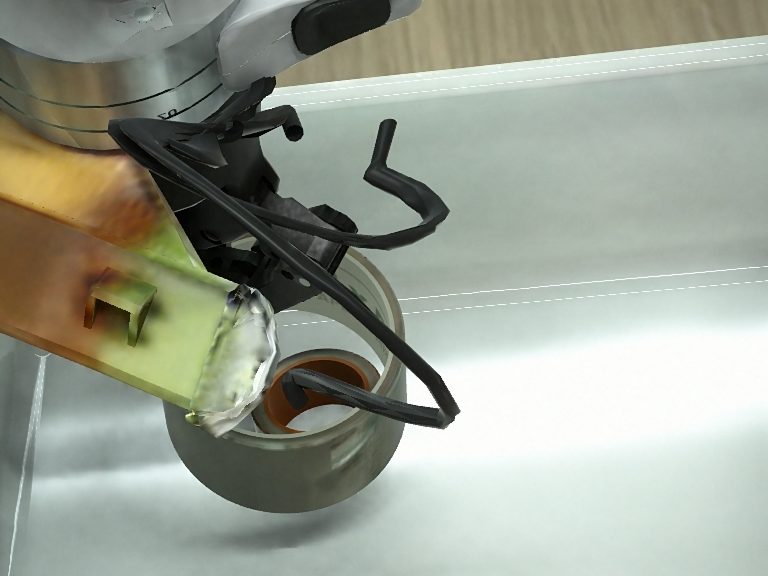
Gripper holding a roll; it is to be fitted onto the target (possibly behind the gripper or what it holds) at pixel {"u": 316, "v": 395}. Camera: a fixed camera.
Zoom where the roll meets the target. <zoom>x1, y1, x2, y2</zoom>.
<zoom>80, 166, 490, 576</zoom>
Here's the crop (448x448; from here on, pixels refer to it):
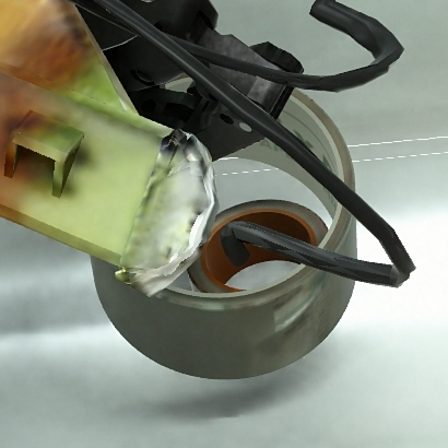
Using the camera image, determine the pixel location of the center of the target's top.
x=258, y=250
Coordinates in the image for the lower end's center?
x=224, y=259
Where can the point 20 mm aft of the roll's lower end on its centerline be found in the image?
x=221, y=228
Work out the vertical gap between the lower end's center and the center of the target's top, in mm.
13
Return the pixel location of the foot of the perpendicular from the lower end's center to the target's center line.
x=252, y=225
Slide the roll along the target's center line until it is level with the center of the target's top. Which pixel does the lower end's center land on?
x=231, y=285
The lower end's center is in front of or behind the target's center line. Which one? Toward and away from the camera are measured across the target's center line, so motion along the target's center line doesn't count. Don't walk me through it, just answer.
in front
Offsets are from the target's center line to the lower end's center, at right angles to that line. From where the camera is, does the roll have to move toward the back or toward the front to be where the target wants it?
back
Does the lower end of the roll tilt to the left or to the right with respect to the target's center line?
left
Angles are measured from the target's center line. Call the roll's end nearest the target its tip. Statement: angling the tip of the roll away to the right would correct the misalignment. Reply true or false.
true
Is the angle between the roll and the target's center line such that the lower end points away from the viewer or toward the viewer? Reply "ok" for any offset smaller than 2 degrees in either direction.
away
